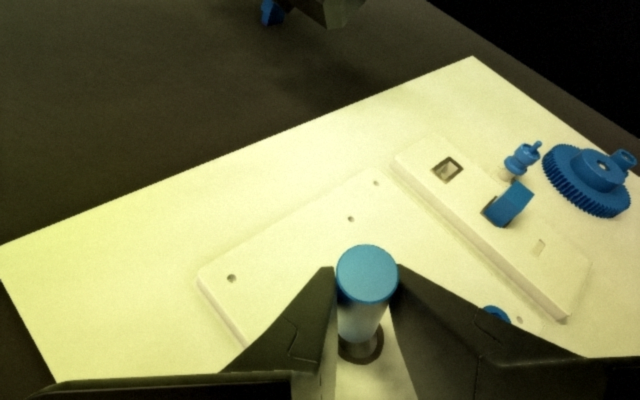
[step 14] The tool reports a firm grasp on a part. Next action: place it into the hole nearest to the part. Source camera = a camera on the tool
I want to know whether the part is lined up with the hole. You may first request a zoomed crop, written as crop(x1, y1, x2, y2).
crop(290, 190, 500, 400)
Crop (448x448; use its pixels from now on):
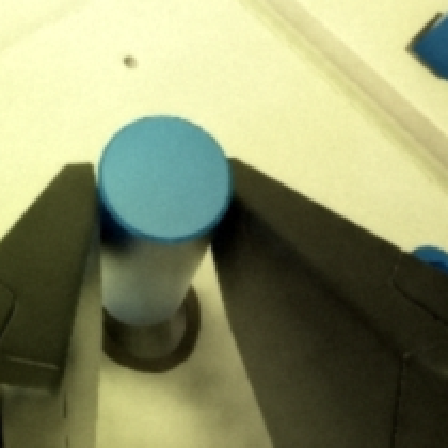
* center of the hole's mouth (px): (143, 306)
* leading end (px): (140, 278)
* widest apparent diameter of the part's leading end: 96 px
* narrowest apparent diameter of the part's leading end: 91 px
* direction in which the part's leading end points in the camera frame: [0.02, 0.54, 0.84]
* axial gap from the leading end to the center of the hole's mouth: 3.6 mm
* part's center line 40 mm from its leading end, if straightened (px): (250, 177)
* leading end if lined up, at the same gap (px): (150, 300)
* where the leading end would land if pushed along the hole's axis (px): (132, 285)
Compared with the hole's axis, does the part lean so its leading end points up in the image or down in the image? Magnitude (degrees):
up, 6°
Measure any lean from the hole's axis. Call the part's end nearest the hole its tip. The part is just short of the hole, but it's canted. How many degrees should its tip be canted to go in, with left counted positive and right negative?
+18°
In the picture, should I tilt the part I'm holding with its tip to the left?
Yes
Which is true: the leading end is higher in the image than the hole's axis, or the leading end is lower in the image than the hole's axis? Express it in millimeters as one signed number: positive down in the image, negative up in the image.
-3.6
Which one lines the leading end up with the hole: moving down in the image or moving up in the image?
down
